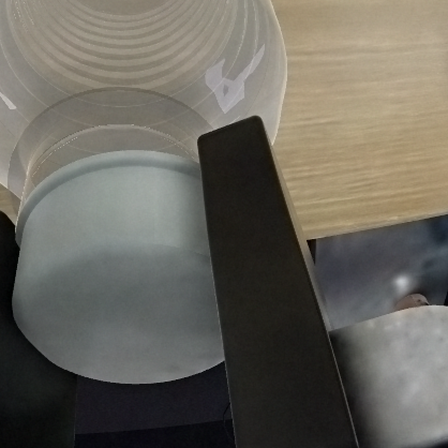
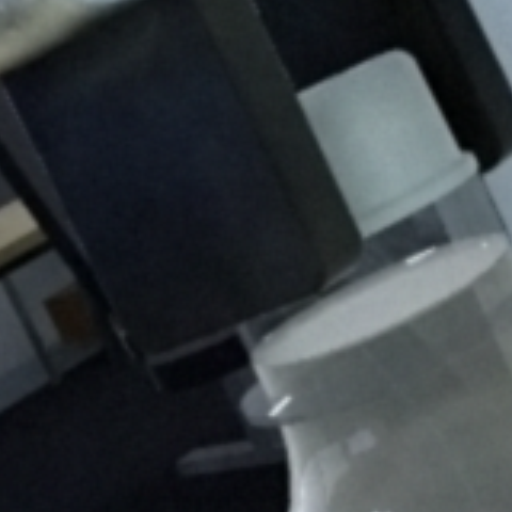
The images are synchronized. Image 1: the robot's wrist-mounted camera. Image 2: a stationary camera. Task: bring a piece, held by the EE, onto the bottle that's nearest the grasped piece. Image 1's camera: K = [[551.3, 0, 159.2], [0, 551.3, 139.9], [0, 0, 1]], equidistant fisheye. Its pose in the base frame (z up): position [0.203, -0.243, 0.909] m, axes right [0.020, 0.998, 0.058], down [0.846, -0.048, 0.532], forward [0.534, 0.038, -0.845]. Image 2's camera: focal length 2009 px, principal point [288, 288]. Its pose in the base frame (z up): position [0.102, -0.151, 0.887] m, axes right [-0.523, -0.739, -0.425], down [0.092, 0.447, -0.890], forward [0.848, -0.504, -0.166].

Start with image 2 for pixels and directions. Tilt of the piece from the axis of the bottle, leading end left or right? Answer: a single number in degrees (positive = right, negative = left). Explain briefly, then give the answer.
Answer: Leading end at [329, 238]
10 mm back along its center line: [279, 134]
If it were straight, that would be at [280, 134]
The difference has a component of 0.8 px left
At about 11.55 px/mm, that's 0.8 / 11.55 = 0.1 mm
Its tail end leans asin(0.1 / 10) = 1° that way, so its leading end points right
Answer: +1

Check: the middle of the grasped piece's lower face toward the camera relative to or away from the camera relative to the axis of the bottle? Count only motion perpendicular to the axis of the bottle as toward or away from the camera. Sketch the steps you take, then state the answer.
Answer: Image 2: leading end at [329, 238], bottle at [379, 298]
Image 1: leading end at [135, 244], bottle at [120, 208]
Let g be the gap along the axis, d the offset away from image 2's camera, and s the offset to the right in image 2
s ≈ -1.7 mm
In image 2 it looks 6.6 mm out along the axis: 0.98 g + 0.19 d = 6.6
In image 1 it looks 4.4 mm out along the axis: 0.63 g + 0.68 d - 0.38 s = 4.4
Solving: g = 6.9 mm, d = -0.9 mm
Answer: Toward

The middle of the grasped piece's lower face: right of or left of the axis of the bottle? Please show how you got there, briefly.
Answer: Leading end at [329, 238], bottle at [379, 298]
Gap along the axis ≈ 6.9 mm
Pushed straight on, it lands at [362, 308]
Its miss has a component of 19.3 px left
Scale that way ≈ 11.36 px/mm
Offset = 19.3 / 11.36 = 1.7 mm
Answer: Left

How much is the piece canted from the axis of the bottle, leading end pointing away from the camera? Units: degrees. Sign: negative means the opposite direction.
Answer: -4
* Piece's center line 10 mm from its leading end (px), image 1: [135, 311]
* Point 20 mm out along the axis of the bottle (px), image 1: [120, 329]
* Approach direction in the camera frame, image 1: [-0.06, -0.53, 0.84]
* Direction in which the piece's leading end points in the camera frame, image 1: [-0.03, -0.58, 0.81]
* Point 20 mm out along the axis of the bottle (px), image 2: [282, 93]
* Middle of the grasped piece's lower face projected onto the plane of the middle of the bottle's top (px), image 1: [134, 208]

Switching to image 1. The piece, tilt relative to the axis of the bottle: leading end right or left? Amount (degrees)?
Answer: Right, 2 degrees

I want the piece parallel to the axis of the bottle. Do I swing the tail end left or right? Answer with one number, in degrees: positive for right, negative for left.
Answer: +2
